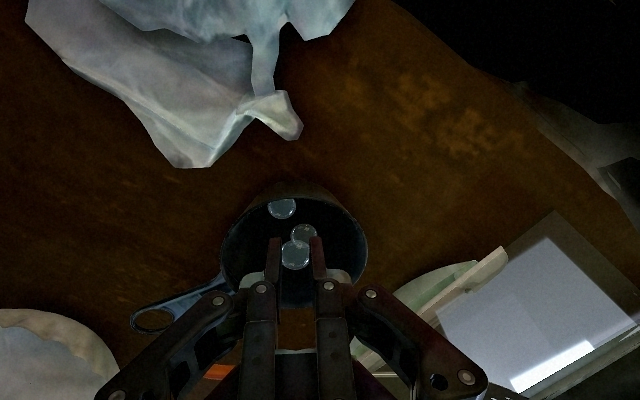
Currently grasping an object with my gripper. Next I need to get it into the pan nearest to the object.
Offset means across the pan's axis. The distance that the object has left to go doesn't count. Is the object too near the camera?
Yes
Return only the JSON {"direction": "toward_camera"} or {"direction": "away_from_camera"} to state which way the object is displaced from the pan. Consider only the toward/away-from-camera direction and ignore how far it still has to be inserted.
{"direction": "toward_camera"}
